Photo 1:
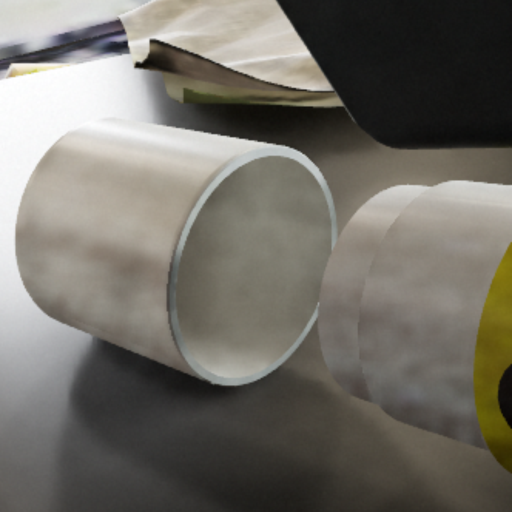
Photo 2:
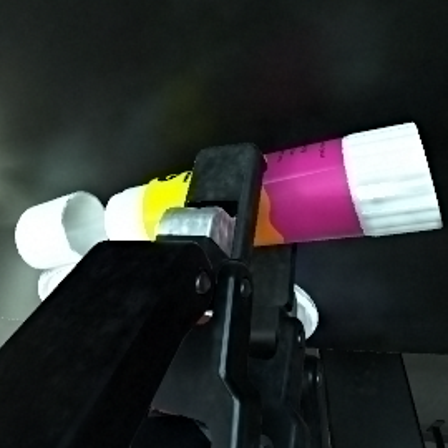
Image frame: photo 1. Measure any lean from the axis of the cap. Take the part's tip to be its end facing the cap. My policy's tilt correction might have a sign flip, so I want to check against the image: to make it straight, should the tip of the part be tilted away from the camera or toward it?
The tip should be tilted toward the camera.
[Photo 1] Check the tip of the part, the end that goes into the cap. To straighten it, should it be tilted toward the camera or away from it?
Toward the camera
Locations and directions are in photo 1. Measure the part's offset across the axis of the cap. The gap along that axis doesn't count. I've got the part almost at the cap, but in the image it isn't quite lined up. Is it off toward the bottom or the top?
top
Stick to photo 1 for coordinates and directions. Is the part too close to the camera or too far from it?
Too close
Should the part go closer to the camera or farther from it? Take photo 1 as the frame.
Farther
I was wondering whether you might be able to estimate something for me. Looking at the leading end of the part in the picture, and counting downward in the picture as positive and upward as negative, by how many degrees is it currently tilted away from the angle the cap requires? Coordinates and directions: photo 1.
+3°
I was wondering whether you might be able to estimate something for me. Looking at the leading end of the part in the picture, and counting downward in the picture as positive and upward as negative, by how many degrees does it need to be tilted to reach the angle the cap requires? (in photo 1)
-3°
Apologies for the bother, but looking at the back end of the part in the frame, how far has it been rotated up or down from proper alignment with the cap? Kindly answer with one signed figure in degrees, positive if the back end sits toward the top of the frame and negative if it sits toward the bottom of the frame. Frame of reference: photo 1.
+3°
